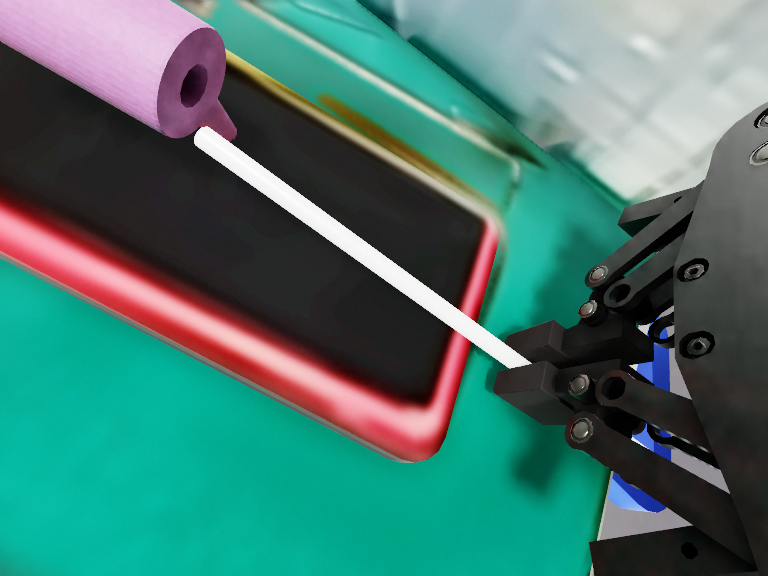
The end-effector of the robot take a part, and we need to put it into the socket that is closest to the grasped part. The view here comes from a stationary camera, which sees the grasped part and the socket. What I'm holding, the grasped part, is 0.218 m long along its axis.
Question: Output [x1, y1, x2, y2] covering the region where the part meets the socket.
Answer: [110, 30, 310, 230]
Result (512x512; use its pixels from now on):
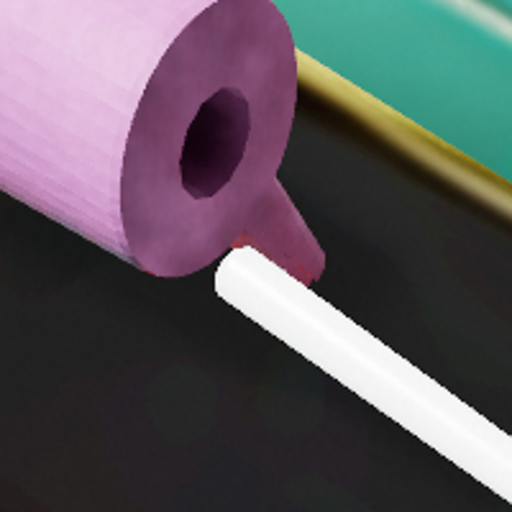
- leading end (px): (227, 266)
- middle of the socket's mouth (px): (216, 144)
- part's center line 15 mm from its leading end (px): (390, 383)
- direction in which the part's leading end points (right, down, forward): [-0.79, -0.56, -0.26]
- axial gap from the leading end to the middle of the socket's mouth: 3.2 mm
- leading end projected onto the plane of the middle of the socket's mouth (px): (190, 244)
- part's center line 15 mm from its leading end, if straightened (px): (396, 364)
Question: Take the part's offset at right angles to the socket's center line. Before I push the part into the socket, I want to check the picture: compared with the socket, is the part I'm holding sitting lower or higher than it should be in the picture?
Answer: lower
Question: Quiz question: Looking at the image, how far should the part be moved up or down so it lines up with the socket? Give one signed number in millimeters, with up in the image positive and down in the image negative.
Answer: +7.7 mm
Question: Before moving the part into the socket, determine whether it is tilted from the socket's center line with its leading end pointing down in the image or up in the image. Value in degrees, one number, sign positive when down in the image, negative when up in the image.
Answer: -6.8
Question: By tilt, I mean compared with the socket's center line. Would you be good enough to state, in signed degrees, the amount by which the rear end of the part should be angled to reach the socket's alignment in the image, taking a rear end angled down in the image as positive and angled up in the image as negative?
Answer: -6.8°
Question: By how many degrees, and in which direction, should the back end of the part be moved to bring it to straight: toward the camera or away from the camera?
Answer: 6.5°, toward the camera
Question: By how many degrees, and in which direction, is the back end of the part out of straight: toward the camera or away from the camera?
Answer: 6.5°, away from the camera
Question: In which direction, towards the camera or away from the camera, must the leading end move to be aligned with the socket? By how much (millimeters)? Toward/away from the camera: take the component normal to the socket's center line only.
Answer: 2.8 mm towards
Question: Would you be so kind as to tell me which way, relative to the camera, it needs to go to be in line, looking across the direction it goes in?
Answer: Toward the camera
